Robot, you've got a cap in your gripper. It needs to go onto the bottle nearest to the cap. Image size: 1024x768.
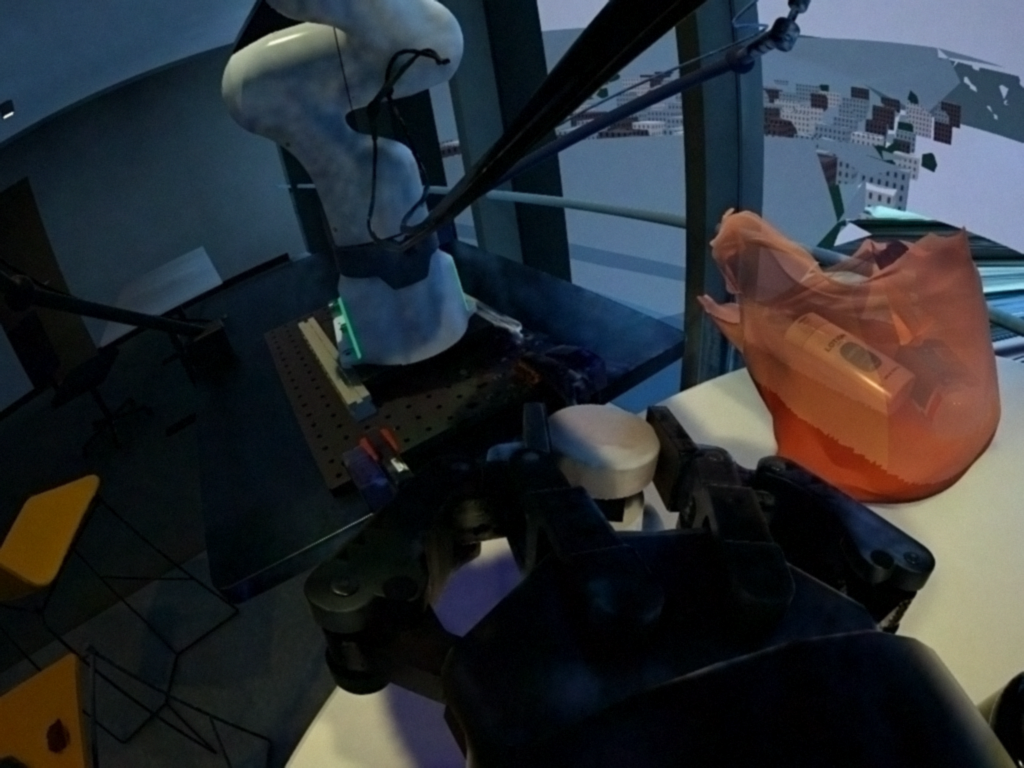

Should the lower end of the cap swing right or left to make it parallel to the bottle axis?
Right
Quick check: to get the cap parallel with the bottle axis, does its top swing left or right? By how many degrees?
Left, 9 degrees
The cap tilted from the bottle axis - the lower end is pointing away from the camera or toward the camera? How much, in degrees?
Toward, 9 degrees
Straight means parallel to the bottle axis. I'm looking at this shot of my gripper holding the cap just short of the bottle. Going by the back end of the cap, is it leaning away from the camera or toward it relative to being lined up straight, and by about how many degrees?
Away from the camera, 9°
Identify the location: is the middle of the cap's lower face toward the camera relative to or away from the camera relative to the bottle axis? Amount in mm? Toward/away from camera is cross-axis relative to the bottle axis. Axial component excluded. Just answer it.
Away, 1.6 mm
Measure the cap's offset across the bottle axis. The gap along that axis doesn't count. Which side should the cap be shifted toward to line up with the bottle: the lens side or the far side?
the lens side
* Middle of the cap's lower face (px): [597, 462]
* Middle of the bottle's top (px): [596, 497]
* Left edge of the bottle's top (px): [548, 498]
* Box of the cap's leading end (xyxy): [539, 431, 654, 500]
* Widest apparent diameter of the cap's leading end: 116 px
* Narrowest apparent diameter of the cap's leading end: 67 px
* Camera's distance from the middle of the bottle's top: 17.7 cm
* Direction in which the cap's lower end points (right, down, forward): [-0.05, 0.89, 0.45]
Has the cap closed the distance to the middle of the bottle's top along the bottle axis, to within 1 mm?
No
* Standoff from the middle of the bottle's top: 16.5 mm
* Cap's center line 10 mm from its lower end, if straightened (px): [596, 441]
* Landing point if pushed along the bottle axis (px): [597, 494]
